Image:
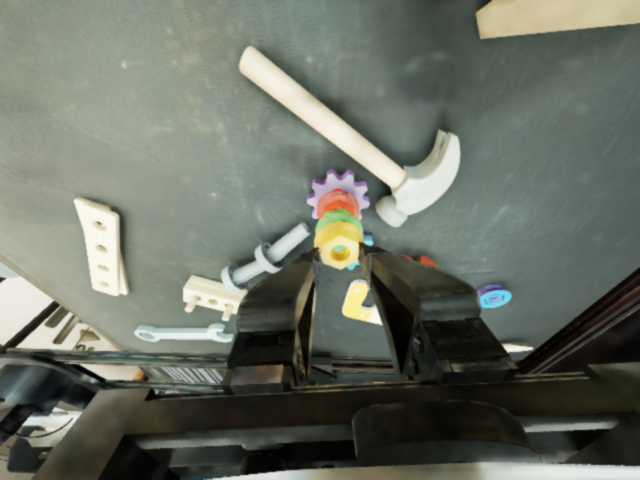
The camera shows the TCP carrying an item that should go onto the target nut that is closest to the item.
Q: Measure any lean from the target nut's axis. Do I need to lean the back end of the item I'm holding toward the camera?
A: No.
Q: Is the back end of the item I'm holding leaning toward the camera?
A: Yes.
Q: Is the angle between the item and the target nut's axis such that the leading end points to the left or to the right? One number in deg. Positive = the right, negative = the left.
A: -4
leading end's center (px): [338, 242]
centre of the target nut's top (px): [338, 233]
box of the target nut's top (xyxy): [315, 212, 363, 250]
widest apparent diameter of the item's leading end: 50 px
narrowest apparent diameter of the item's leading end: 41 px
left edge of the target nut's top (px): [315, 233]
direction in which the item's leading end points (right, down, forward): [-0.01, -0.53, 0.85]
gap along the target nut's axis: 10.8 mm
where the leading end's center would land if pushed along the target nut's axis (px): [338, 233]
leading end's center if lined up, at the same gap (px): [339, 242]
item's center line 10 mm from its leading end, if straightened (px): [338, 252]
